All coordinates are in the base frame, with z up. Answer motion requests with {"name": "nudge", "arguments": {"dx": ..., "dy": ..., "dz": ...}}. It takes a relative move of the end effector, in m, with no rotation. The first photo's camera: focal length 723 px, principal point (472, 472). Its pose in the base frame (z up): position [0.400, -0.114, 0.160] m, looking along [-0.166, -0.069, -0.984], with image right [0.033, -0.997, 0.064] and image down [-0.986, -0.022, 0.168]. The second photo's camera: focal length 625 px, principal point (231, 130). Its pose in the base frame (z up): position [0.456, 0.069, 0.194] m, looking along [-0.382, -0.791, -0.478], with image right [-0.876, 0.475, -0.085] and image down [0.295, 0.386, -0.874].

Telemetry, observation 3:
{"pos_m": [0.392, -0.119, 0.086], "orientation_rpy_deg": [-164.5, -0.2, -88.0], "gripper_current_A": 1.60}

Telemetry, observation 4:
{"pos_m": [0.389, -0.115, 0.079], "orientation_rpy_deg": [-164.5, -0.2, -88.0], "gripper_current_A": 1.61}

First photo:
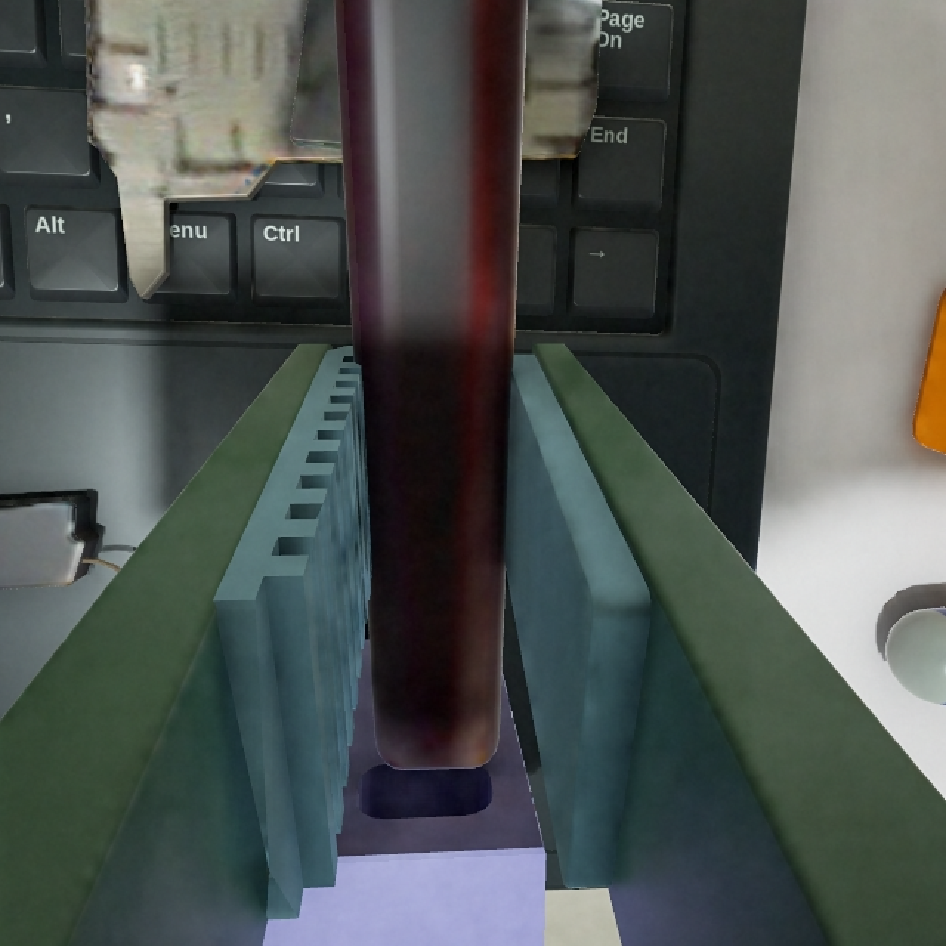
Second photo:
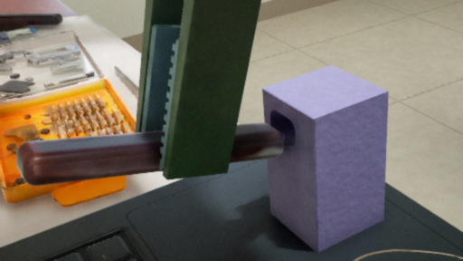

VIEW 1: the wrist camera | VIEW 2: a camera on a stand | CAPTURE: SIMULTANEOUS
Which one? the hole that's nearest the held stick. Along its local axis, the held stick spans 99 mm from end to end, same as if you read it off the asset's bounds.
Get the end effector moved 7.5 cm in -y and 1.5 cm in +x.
{"name": "nudge", "arguments": {"dx": 0.015, "dy": -0.075, "dz": 0.000}}
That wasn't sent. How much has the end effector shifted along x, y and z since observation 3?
[-0.003, 0.004, -0.007]
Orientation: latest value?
[-164.5, -0.2, -88.0]
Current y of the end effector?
-0.115 m
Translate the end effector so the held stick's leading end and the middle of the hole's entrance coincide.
{"name": "nudge", "arguments": {"dx": -0.002, "dy": 0.002, "dz": 0.005}}
